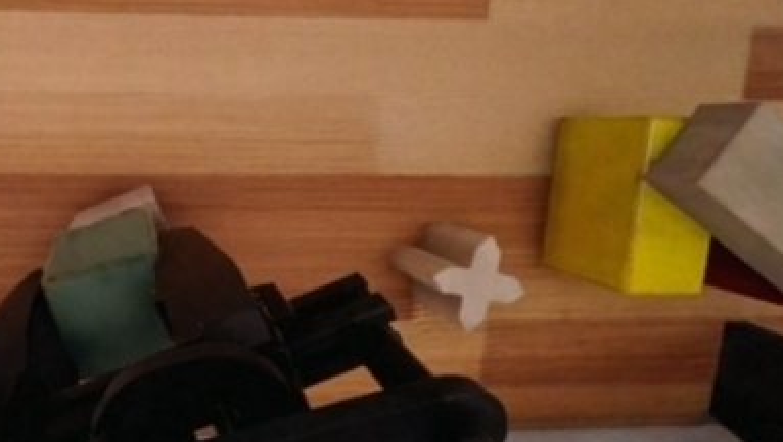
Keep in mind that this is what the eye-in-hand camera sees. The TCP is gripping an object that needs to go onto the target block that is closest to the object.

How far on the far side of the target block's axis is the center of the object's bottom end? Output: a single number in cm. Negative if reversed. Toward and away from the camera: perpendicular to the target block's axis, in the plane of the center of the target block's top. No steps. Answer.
+0.07
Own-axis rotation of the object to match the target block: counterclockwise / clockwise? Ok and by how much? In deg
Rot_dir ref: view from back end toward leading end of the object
counterclockwise, 6°
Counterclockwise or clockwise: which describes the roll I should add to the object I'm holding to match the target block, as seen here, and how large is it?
Counterclockwise, 6°.
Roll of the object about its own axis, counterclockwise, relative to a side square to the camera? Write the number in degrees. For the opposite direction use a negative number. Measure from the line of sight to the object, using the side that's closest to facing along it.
+17
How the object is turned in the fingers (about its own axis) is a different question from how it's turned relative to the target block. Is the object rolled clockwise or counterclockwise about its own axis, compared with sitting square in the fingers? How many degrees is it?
clockwise, 8°
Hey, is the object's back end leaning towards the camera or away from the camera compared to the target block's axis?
away
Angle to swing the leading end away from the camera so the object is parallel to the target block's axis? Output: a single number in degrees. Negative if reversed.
+9
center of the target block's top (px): (127, 257)
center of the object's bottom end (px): (115, 262)
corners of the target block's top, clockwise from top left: (64, 232), (154, 196), (188, 281), (99, 316)
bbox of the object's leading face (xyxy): [55, 206, 172, 315]
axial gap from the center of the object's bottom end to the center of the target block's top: 0.31 cm
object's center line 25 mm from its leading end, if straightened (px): (114, 296)
